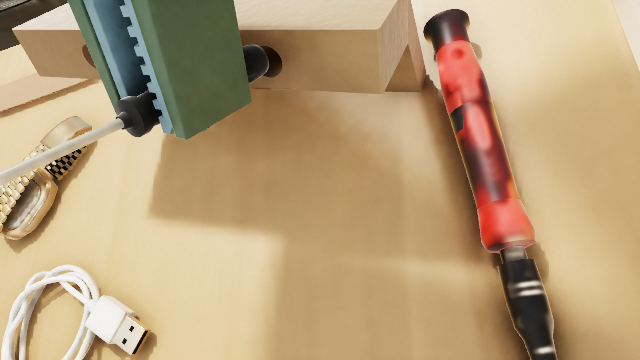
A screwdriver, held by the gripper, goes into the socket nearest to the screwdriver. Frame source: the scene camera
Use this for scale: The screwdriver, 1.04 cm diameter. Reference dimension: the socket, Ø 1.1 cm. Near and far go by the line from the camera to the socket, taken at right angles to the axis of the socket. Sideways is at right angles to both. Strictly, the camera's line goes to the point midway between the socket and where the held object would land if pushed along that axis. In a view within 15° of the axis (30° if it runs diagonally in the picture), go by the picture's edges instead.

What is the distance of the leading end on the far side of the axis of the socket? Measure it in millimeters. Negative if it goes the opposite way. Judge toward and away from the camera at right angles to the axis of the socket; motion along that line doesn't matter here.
-4.2
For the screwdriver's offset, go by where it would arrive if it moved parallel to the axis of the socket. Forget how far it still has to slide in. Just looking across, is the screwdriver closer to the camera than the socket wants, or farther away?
closer
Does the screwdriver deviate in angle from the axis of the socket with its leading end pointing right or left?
Right
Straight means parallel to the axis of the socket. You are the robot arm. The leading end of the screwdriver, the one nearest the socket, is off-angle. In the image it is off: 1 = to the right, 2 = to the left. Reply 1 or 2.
1
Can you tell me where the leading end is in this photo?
(258, 59)
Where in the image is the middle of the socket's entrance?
(266, 61)
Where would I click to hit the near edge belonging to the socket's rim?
(276, 52)
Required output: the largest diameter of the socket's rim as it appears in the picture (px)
35
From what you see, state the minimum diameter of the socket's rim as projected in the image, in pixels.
27
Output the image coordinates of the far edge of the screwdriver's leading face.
(250, 67)
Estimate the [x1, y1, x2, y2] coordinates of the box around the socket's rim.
[251, 45, 282, 77]
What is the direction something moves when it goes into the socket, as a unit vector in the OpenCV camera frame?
[0.34, -0.63, 0.69]
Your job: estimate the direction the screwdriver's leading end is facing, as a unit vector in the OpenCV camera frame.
[0.51, -0.48, 0.71]
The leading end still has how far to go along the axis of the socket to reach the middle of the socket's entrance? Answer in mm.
7.3 mm
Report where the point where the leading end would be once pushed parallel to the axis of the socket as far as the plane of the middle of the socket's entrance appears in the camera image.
(268, 48)
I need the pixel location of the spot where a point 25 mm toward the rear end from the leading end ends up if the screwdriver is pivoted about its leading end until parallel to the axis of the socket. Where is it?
(217, 100)
